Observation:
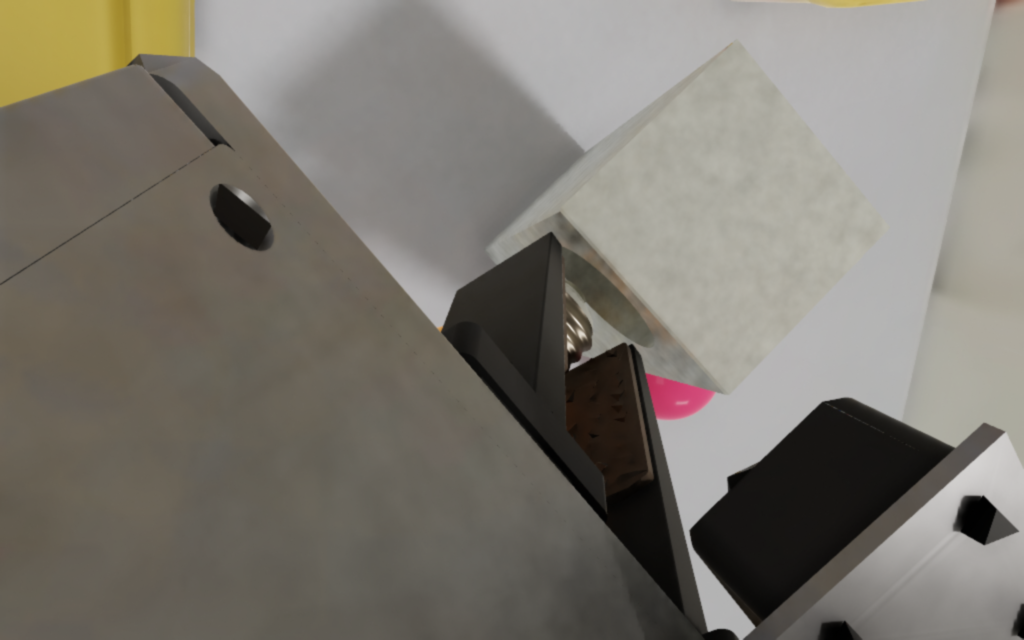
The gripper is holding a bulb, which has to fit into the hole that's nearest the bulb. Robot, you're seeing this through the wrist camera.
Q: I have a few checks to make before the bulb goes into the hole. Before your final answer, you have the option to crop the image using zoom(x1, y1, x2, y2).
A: zoom(440, 170, 690, 420)
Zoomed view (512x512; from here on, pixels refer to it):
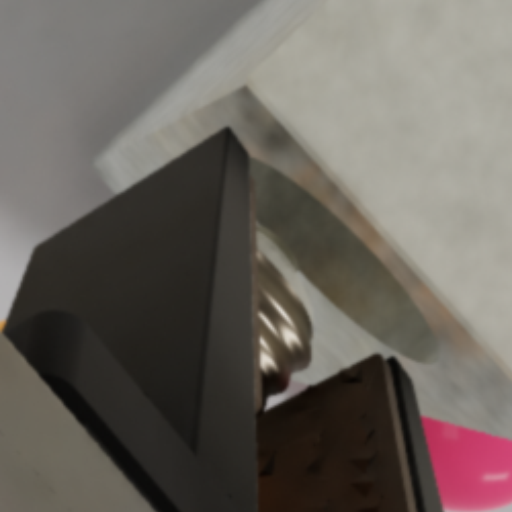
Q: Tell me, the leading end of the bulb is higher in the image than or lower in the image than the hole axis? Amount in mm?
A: 6 mm higher
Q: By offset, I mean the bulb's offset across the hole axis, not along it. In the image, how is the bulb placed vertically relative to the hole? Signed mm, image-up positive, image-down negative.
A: +6 mm
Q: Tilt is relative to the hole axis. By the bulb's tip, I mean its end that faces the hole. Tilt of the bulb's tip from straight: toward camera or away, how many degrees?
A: Away, 7°
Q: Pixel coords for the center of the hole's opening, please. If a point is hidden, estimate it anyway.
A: (330,261)
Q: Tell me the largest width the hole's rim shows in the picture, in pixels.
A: 290
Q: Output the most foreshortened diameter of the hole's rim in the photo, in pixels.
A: 66
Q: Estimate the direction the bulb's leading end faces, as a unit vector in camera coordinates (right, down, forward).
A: [0.70, -0.68, 0.23]
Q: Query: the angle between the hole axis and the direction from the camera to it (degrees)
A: 77
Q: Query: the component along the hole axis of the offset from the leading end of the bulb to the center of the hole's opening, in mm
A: 3
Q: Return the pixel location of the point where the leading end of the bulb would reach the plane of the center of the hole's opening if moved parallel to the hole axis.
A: (297,226)
